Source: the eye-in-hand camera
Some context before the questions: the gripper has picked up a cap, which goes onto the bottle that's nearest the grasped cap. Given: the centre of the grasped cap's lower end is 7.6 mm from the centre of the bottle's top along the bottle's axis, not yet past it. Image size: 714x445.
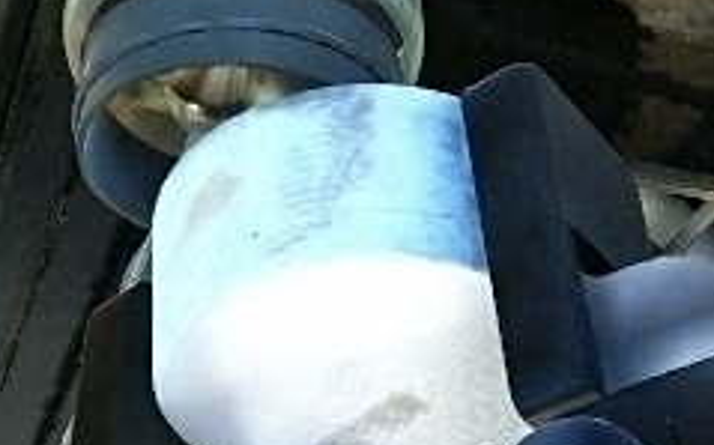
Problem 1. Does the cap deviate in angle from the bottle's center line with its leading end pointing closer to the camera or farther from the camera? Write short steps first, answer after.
If it were straight, the cap would be seen about 57° from end-on
It's seen about 50° from end-on
Its back end leans 57 - 50 = 7° closer to the camera, so its leading end points farther from the camera
So: farther
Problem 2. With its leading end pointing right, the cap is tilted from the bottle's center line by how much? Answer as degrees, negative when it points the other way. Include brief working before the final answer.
Leading end at (359, 228)
10 mm back along its center line: (365, 308)
If it were straight, that would be at (358, 315)
The difference has a component of 5.9 px right
At about 10.38 px/mm, that's 5.9 / 10.38 = 0.6 mm
Its back end leans asin(0.6 / 10) = 3° that way, so its leading end points left
So: -3
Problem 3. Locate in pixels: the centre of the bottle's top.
(238, 164)
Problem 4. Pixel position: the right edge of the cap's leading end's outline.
(559, 227)
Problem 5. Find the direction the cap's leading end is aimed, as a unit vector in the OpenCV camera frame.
[-0.08, -0.75, 0.66]
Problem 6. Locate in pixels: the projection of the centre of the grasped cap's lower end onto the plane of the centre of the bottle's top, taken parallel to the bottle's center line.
(360, 167)
